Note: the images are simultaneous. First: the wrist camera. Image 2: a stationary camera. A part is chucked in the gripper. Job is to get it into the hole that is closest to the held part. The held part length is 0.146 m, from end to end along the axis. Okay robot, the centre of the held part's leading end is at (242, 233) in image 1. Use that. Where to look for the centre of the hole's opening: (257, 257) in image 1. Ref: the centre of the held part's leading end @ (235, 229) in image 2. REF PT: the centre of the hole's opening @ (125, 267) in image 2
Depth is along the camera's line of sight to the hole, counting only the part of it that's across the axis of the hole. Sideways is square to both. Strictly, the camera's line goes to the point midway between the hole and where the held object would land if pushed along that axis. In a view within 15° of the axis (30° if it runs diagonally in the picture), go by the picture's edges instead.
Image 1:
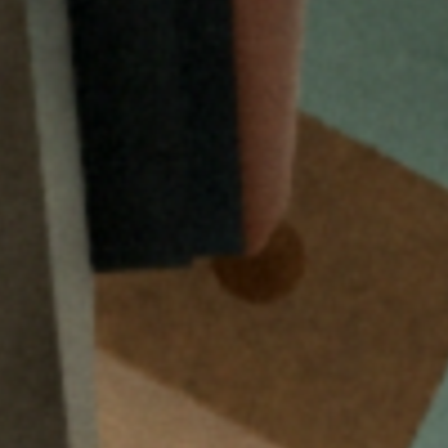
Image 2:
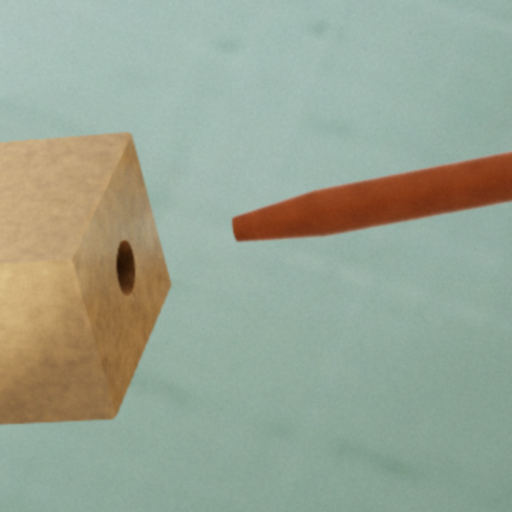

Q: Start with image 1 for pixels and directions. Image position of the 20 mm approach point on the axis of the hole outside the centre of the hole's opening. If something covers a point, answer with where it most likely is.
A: (295, 189)

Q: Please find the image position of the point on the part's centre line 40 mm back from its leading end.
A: (240, 75)

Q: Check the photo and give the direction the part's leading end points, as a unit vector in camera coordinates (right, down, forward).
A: [0.04, 0.39, 0.92]

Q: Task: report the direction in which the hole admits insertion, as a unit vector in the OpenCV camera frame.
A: [-0.10, 0.40, 0.91]

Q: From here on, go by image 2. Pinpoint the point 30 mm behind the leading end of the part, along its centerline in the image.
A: (450, 186)

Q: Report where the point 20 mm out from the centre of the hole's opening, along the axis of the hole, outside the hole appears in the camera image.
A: (264, 258)

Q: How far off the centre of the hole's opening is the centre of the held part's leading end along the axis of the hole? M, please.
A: 0.0163 m

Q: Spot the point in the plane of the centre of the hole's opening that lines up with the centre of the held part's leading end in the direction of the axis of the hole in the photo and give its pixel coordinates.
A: (122, 237)

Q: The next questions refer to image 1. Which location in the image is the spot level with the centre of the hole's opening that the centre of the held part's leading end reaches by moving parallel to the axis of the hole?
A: (215, 287)

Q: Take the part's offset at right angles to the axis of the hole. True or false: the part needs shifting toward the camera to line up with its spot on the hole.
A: False

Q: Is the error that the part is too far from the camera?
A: No

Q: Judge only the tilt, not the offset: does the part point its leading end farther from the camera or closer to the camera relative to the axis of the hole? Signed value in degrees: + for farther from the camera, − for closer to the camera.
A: +4.5

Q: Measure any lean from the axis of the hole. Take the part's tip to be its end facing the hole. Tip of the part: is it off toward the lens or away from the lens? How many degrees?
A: Away from the lens, 4.5°

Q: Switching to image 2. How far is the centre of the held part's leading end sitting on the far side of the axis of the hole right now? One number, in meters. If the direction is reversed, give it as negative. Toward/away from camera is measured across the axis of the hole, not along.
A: -0.0004
